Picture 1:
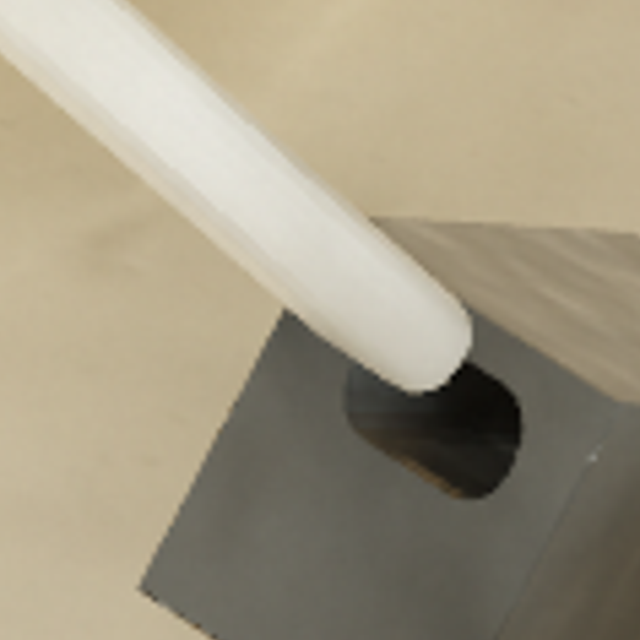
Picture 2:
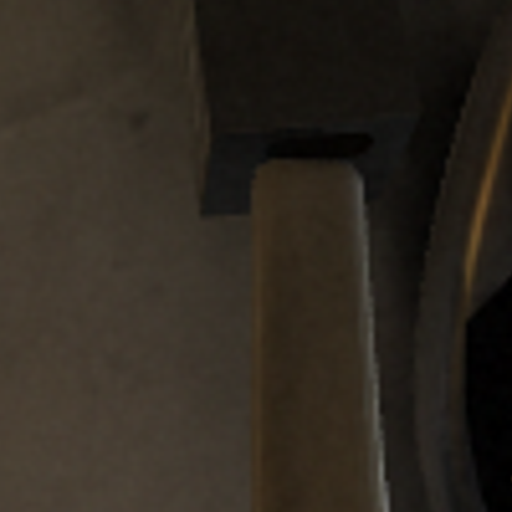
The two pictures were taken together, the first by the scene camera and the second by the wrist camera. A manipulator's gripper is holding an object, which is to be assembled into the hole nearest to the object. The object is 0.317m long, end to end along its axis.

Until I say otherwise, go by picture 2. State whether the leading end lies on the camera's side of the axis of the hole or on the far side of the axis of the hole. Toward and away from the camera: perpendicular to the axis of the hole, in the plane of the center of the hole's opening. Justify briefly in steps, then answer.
Picture 2: leading end at (306, 168), hole at (317, 149)
Picture 1: leading end at (406, 332), hole at (433, 411)
Let g be the gap along the axis, d the offset away from picture 2's camera, and s the offset to the right in picture 2
s ≈ -2.0 mm
In picture 2 it looks 2.4 mm out along the axis: 0.93 g + 0.36 d = 2.4
In picture 1 it looks -6.1 mm across the axis (down is positive): 0.95 d + 0.3 s = -6.1
Solving: g = 4.8 mm, d = -5.8 mm
Answer: Camera's side
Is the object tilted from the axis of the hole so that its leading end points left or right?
Right
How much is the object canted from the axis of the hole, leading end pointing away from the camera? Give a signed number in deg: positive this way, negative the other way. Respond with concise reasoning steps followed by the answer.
If it were straight, the object would be seen about 70° from end-on
It's seen about 51° from end-on
Its back end leans 70 - 51 = 19° towards the camera, so its leading end points away from the camera
Answer: 19
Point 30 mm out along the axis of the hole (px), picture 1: (261, 406)
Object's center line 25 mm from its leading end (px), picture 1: (269, 218)
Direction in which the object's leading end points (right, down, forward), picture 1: [0.40, 0.34, 0.85]
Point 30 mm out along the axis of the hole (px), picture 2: (356, 349)
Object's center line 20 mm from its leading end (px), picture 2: (310, 290)
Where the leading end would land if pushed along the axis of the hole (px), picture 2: (300, 137)
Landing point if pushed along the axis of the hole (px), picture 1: (433, 334)
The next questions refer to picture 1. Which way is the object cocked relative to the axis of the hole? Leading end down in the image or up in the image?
Down
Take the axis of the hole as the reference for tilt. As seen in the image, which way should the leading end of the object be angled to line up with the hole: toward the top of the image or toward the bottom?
top
